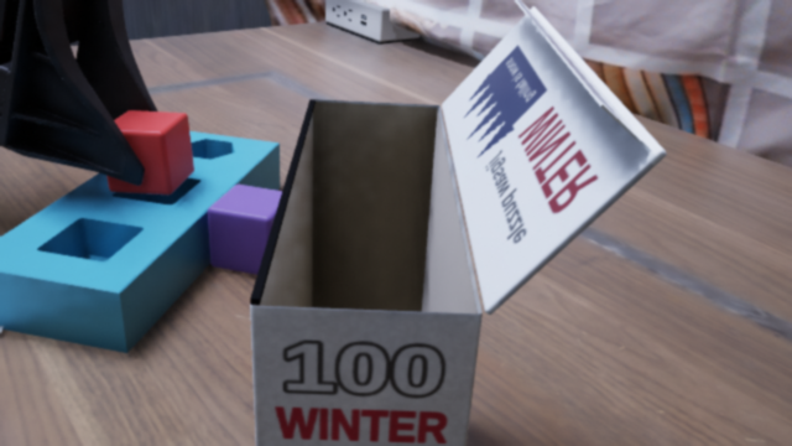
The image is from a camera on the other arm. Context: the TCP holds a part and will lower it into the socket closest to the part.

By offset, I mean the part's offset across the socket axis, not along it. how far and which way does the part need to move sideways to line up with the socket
2.3 mm right
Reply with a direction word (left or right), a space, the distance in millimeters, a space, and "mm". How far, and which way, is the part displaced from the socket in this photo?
left 2.3 mm
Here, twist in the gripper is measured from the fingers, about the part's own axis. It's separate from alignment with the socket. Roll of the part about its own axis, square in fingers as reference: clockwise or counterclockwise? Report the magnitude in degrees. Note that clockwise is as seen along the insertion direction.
Counterclockwise, 2 deg
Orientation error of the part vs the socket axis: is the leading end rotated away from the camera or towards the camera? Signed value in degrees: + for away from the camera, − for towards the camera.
-2
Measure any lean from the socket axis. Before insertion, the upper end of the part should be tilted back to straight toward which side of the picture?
Right
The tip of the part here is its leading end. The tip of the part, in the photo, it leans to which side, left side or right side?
right
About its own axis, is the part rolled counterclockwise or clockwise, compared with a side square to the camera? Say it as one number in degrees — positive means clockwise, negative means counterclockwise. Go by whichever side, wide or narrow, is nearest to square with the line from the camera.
27
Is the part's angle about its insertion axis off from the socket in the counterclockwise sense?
Yes.
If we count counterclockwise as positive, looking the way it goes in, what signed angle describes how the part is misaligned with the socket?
5°
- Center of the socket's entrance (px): (157, 187)
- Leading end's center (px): (153, 182)
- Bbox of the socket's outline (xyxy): [110, 171, 202, 205]
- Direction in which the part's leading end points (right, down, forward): [0.00, 0.90, 0.43]
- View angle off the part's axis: 69 deg
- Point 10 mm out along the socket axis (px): (156, 173)
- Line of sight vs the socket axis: 66 deg
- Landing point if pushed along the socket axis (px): (154, 187)
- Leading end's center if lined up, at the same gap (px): (157, 182)
